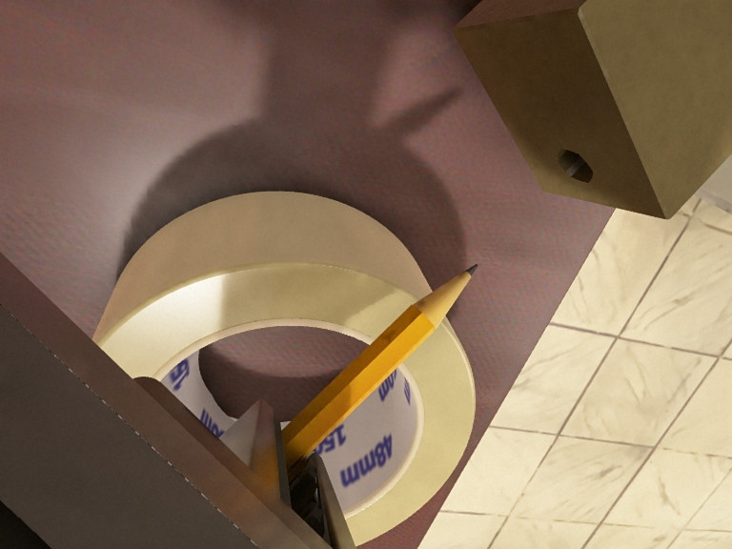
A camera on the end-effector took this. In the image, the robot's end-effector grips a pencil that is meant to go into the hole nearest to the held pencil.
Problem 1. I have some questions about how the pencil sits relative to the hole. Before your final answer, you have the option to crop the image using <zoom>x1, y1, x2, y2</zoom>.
<zoom>350, 50, 690, 390</zoom>
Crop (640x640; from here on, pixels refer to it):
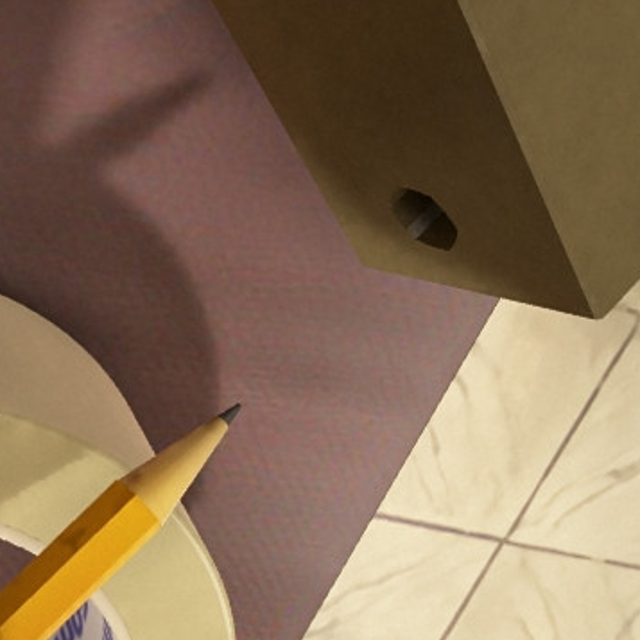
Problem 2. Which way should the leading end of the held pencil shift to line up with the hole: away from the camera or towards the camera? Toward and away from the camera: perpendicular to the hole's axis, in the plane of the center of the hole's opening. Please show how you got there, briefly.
Leading end at (239, 404), hole at (422, 218)
Gap along the axis ≈ 34.8 mm
Pushed straight in, it lands at (434, 206)
Its miss has a component of 16.7 px towards the camera
Scale that way ≈ 4.11 px/mm
Offset = 16.7 / 4.11 = 4.1 mm
Answer: Away
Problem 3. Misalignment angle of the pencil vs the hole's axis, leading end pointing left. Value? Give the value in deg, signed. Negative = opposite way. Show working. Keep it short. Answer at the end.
Leading end at (239, 404)
30 mm back along its center line: (59, 580)
If it were straight, that would be at (63, 585)
The difference has a component of 5.7 px left
At about 8.67 px/mm, that's 5.7 / 8.67 = 0.7 mm
Its back end leans asin(0.7 / 30) = 1° that way, so its leading end points right
Answer: -1
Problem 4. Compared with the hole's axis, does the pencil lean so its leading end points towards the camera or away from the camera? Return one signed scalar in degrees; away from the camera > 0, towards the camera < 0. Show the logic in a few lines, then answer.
If it were straight, the pencil would be seen about 75° from end-on
It's seen about 75° from end-on
Its back end leans 75 - 75 = 0°
Answer: 0
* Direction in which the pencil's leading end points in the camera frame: [0.72, -0.68, 0.11]
